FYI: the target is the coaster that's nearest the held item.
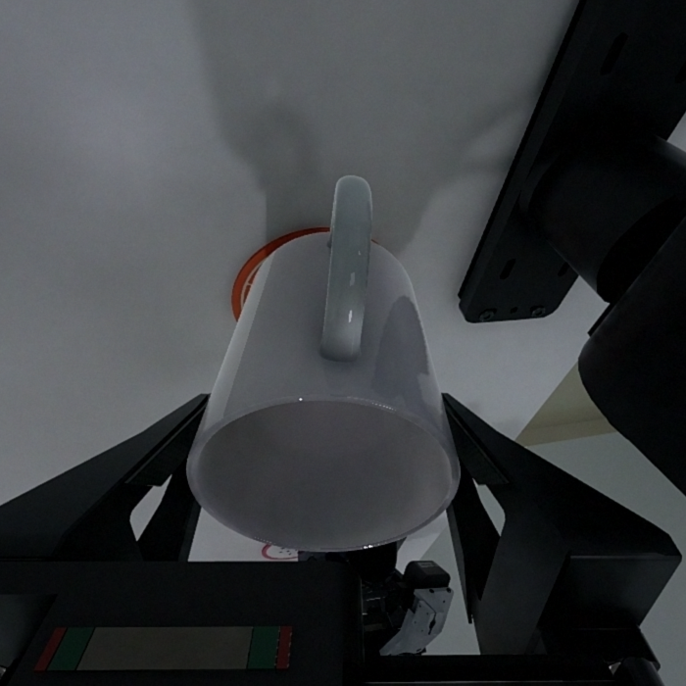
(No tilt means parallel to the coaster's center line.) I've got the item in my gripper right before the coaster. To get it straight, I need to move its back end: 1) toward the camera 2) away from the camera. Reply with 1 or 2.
2
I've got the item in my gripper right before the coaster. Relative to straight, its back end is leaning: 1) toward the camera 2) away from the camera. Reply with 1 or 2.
1
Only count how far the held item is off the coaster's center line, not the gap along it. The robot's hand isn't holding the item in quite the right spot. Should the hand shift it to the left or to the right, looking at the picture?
It should shift it to the left.
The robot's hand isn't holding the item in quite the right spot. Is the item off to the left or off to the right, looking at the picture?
It's off to the right.
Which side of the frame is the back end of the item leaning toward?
Left
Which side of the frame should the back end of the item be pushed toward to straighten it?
Right
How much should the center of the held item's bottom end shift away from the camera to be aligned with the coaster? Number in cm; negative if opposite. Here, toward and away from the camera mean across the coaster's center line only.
2.91
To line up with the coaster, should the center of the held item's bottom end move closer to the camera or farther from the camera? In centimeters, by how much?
farther, 2.91 cm
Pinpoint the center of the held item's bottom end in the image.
(332, 304)
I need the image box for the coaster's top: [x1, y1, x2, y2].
[231, 229, 398, 354]
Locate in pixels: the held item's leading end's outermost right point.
(412, 291)
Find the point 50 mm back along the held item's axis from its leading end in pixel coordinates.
(329, 377)
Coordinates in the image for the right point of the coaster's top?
(398, 279)
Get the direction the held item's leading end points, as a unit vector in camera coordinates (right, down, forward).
[-0.01, -0.58, 0.81]
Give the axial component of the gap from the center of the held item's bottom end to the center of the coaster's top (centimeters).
3.48 cm
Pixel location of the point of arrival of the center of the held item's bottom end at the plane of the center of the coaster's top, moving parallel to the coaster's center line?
(320, 260)
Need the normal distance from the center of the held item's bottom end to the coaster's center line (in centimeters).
3.00 cm
